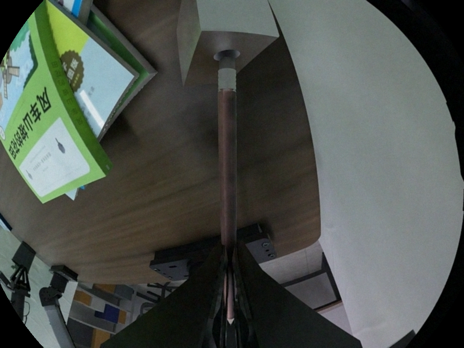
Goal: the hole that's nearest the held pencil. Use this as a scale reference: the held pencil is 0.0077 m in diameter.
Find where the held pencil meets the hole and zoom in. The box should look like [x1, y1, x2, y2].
[180, 0, 290, 110]
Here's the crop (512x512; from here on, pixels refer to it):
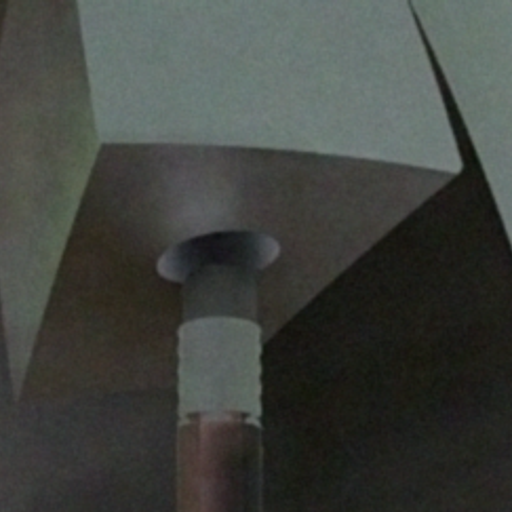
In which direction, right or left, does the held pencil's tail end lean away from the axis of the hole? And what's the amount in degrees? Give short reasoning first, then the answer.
Leading end at (219, 274)
20 mm back along its center line: (219, 471)
If it were straight, that would be at (254, 467)
The difference has a component of 34.6 px left
At about 10.92 px/mm, that's 34.6 / 10.92 = 3.2 mm
Its tail end leans asin(3.2 / 20) = 9° that way, so its leading end points right
Final answer: 9° left
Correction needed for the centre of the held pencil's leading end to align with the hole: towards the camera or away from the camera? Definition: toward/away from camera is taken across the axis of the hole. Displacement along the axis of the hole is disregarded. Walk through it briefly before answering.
Leading end at (219, 274), hole at (218, 258)
Gap along the axis ≈ 0.7 mm
Pushed straight in, it lands at (218, 267)
Its miss has a component of 9.2 px away from the camera
Scale that way ≈ 4.26 px/mm
Offset = 9.2 / 4.26 = 2.2 mm
Final answer: towards
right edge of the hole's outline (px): (279, 249)
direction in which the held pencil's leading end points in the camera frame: [-0.01, -0.97, -0.24]
